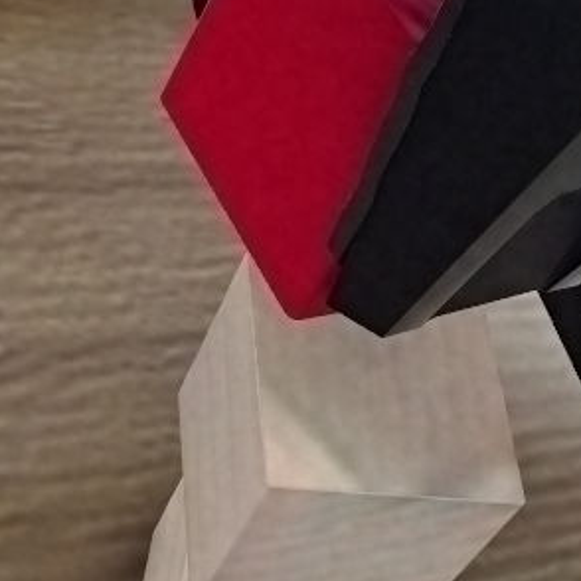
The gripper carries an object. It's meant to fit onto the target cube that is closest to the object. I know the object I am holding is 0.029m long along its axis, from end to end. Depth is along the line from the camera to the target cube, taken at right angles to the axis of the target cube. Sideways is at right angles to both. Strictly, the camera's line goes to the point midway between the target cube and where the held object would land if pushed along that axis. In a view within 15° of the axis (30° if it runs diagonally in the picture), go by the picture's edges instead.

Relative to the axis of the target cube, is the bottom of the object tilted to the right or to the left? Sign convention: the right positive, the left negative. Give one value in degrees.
-4
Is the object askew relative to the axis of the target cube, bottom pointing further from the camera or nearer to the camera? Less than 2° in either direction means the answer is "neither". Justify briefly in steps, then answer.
If it were straight, the object would be seen about 47° from end-on
It's seen about 52° from end-on
Its upper end leans 52 - 47 = 5° further from the camera, so its bottom points nearer to the camera
So: nearer
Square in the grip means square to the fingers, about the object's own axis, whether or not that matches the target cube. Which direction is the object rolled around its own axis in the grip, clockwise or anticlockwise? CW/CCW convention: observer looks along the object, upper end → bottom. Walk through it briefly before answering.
Across its bottom, its midline runs from (272,89) to (405,301)
Square in the fingers, that would run from (275,89) to (402,302)
So it's rolled about 2° anticlockwise
So: anticlockwise
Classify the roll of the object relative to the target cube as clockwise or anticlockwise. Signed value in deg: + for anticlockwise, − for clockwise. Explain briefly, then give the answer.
Across its bottom, its midline runs from (272,89) to (405,301)
Matched to the target cube, that would run from (319,96) to (356,300)
So it's rolled about 23° anticlockwise
So: 23
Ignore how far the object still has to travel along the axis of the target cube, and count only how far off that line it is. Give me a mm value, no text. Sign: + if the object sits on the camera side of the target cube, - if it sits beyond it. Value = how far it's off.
-3.7
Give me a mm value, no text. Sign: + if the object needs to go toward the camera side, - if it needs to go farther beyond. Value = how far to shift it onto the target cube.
3.7
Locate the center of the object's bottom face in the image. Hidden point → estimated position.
(336,192)
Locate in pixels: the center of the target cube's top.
(385,373)
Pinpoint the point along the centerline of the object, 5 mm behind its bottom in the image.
(358,158)
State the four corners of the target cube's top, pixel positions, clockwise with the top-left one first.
(244,246), (482,281), (530,503), (267,484)
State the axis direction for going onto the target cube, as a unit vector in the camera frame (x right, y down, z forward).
[-0.39, 0.55, 0.73]
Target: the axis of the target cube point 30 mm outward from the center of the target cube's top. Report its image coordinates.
(507,195)
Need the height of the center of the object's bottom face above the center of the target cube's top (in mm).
15.6
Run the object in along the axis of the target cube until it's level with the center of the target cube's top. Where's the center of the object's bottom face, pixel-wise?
(287,283)
